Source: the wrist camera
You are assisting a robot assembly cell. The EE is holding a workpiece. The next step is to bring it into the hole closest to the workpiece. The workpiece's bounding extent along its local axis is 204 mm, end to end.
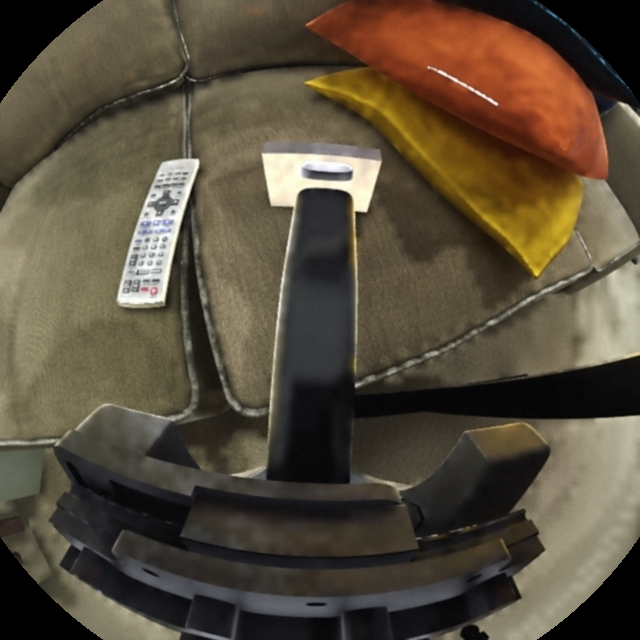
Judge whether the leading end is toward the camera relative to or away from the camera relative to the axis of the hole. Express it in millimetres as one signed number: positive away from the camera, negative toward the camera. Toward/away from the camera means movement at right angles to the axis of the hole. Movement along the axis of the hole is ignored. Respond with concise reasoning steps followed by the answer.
Leading end at (325, 194), hole at (327, 171)
Gap along the axis ≈ 33.7 mm
Pushed straight in, it lands at (327, 165)
Its miss has a component of 6.4 px toward the camera
Scale that way ≈ 0.86 px/mm
Offset = 6.4 / 0.86 = 7.4 mm
Final answer: -7.4

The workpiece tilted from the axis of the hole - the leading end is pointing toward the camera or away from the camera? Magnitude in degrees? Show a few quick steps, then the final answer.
If it were straight, the workpiece would be seen about 47° from end-on
It's seen about 49° from end-on
Its rear end leans 49 - 47 = 2° away from the camera, so its leading end points toward the camera
Final answer: Toward, 2°
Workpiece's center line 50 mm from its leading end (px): (321, 251)
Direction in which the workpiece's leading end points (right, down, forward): [0.06, -0.97, 0.25]
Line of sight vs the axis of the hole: 42°
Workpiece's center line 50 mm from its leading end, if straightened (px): (321, 250)
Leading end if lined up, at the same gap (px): (325, 200)
